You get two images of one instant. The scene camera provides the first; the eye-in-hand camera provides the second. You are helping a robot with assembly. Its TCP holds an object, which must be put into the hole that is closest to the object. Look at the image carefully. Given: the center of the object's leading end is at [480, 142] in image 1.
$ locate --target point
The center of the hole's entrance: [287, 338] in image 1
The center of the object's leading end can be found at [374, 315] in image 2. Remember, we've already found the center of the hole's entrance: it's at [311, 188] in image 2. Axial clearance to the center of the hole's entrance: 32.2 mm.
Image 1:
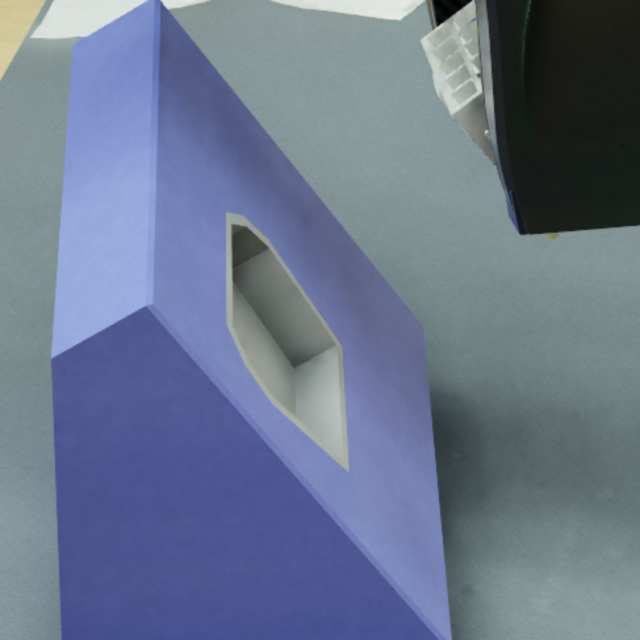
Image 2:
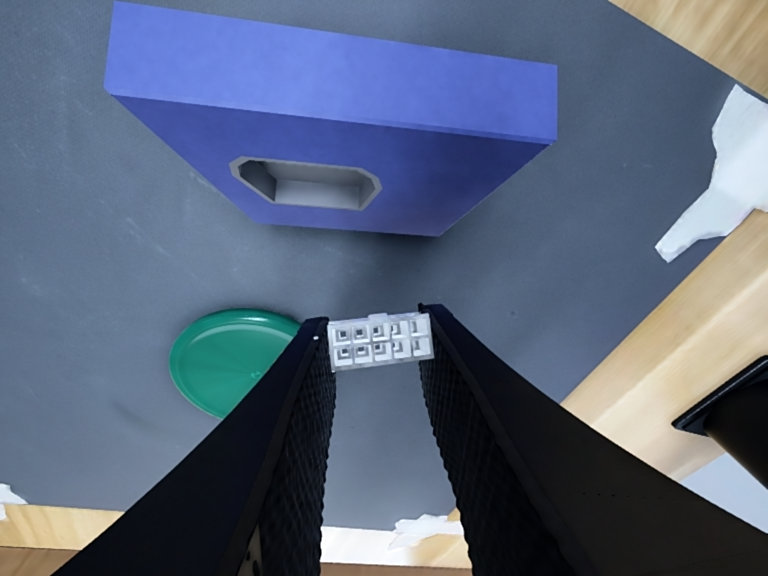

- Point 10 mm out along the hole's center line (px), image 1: [350, 303]
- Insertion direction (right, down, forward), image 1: [-0.85, 0.45, 0.26]
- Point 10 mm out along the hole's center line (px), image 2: [309, 226]
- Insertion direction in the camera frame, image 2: [0.05, -1.00, 0.07]
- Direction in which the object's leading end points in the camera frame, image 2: [-0.11, -0.99, 0.11]
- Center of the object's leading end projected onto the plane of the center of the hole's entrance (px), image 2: [380, 193]
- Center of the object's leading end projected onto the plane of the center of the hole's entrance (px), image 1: [279, 254]
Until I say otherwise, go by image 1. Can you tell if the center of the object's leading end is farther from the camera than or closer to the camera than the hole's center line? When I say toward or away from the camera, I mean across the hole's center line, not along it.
Farther
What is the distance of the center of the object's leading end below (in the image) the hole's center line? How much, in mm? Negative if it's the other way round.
-10
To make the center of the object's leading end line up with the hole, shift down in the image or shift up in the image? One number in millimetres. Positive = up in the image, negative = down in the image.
-10
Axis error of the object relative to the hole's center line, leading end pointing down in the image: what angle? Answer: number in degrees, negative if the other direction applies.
7
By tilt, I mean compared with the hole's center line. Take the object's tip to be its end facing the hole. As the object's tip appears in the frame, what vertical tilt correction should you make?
Tip tilted up
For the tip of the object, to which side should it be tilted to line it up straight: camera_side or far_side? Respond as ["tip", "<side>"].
["tip", "far_side"]
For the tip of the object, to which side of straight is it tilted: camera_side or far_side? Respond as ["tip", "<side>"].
["tip", "camera_side"]
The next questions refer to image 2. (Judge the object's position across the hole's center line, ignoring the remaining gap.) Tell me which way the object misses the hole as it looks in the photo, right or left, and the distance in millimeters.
Right, 18 millimeters
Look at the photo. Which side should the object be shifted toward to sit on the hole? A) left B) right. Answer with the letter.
A
